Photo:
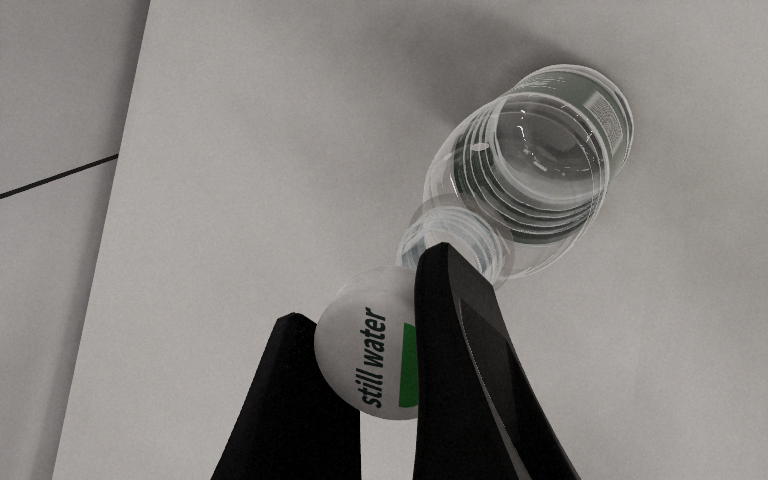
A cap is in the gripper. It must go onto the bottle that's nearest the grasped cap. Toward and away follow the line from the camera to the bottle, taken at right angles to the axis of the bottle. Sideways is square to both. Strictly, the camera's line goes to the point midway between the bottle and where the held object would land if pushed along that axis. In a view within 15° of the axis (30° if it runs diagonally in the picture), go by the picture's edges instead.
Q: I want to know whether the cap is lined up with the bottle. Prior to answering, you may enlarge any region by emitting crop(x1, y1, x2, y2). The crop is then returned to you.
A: crop(260, 120, 580, 440)
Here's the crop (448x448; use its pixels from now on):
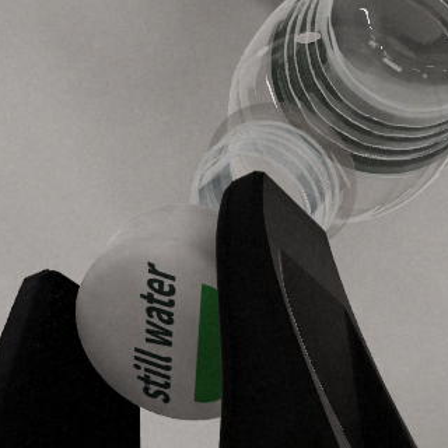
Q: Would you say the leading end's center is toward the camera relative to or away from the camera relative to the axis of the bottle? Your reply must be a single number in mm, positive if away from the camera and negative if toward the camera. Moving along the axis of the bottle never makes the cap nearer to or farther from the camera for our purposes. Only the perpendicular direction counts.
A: -4.8
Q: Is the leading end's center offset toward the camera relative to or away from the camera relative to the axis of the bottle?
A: toward
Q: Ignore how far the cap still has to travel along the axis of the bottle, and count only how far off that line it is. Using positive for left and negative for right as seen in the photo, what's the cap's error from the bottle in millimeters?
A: -2.5 mm
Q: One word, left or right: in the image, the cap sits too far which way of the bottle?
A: right
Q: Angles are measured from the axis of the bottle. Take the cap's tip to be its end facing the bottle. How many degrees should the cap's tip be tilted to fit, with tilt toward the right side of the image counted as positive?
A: 6°
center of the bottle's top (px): (248, 211)
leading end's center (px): (195, 294)
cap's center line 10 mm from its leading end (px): (174, 328)
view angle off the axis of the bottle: 32°
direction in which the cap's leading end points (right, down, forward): [0.32, -0.40, 0.86]
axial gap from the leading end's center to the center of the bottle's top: 36.4 mm
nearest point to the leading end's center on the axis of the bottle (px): (167, 301)
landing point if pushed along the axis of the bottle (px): (272, 204)
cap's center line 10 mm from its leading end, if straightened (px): (167, 325)
